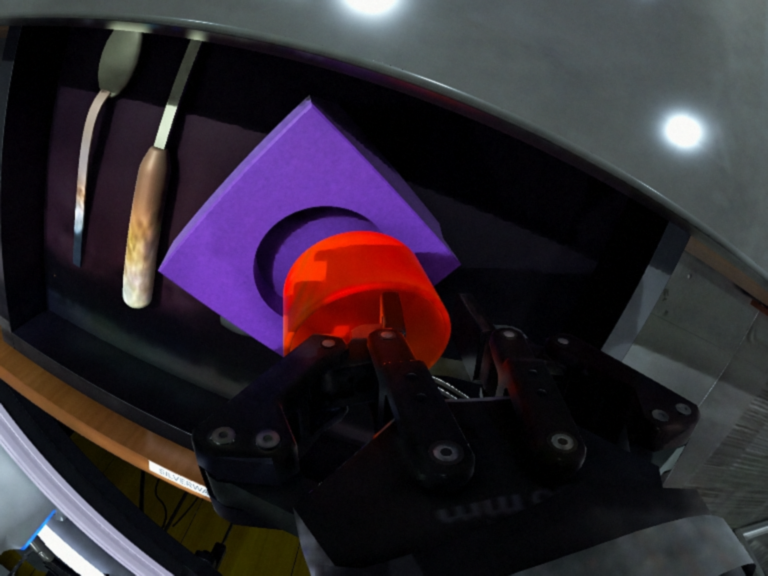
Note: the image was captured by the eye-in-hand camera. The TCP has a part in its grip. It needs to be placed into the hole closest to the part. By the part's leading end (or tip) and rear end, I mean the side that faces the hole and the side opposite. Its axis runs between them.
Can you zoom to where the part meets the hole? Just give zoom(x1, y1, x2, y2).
zoom(140, 120, 510, 490)
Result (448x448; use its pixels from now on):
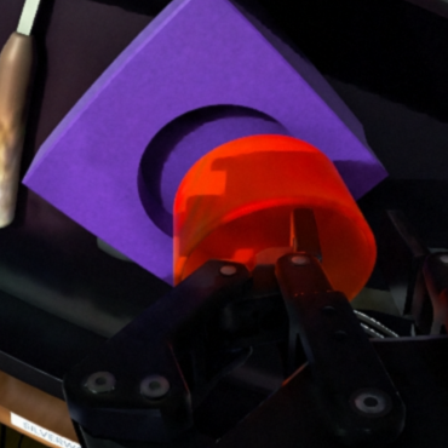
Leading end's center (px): (258, 202)
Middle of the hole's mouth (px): (222, 183)
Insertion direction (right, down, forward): [-0.20, -0.56, 0.81]
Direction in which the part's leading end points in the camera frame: [-0.23, -0.65, 0.73]
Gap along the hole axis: 10.7 mm
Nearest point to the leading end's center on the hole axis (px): (224, 200)
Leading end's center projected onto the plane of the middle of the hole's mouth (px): (254, 186)
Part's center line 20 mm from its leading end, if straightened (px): (266, 239)
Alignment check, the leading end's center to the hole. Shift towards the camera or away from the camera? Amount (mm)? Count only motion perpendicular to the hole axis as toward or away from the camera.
Towards, 3.4 mm
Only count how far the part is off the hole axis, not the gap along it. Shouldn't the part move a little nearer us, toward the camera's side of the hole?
Yes
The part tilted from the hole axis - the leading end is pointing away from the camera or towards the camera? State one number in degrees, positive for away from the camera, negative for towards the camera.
-7
